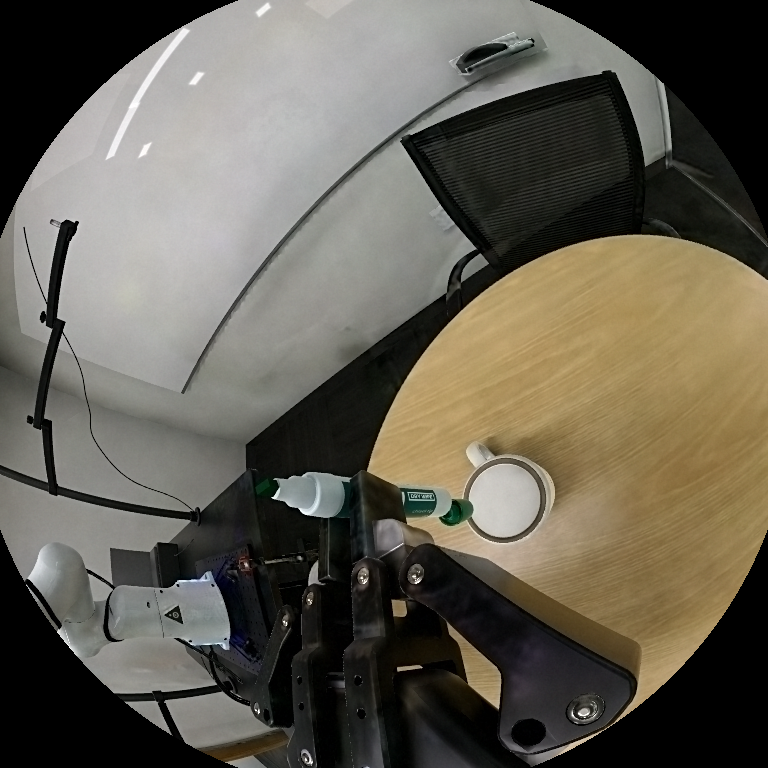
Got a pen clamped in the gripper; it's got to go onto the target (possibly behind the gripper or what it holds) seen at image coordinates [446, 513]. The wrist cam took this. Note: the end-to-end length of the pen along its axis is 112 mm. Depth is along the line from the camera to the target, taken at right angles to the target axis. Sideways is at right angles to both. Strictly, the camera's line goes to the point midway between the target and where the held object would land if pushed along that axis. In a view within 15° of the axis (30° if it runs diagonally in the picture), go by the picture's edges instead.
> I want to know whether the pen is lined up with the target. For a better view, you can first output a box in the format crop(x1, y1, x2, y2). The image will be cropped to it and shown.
crop(380, 460, 480, 560)
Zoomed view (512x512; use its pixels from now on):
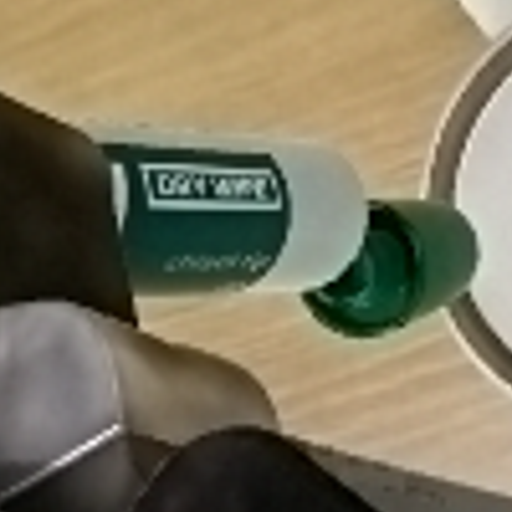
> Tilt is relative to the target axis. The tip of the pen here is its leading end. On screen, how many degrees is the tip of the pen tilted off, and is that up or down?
3.8°, down
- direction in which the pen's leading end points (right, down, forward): [0.65, 0.34, 0.68]
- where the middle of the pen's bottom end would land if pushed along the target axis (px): (353, 207)
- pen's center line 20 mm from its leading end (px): (207, 213)
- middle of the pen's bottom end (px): (301, 214)
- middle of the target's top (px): (340, 273)
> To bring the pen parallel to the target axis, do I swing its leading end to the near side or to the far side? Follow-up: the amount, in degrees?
far side, 0.9°
